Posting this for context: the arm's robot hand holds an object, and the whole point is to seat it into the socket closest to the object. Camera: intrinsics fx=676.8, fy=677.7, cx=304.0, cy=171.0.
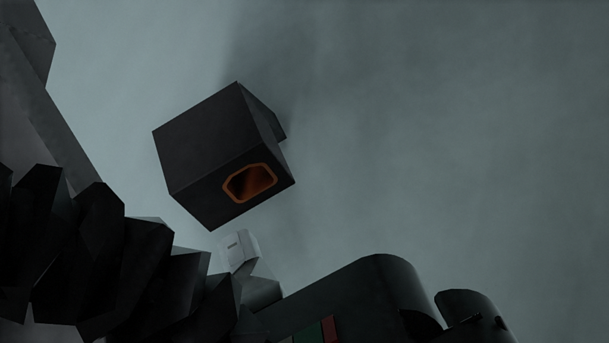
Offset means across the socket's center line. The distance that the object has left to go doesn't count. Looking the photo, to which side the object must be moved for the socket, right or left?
Right

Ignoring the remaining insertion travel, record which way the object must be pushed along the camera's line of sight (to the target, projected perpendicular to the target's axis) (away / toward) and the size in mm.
Toward, 13.1 mm

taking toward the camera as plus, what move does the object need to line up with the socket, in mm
+13.1 mm

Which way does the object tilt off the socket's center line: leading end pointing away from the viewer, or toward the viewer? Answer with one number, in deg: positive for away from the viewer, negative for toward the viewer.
3

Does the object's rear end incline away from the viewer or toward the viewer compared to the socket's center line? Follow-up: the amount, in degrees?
Toward, 3°

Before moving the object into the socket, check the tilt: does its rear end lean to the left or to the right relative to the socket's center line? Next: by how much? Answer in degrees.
Left, 1°

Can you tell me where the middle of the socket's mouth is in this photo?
[250, 183]

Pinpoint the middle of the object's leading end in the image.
[236, 242]

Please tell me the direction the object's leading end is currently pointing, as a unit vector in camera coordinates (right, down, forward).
[-0.30, -0.67, 0.68]

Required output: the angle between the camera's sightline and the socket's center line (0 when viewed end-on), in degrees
49°

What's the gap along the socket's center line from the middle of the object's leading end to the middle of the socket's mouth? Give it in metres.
0.0075 m

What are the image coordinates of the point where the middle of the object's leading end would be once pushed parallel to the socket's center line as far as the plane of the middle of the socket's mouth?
[230, 222]
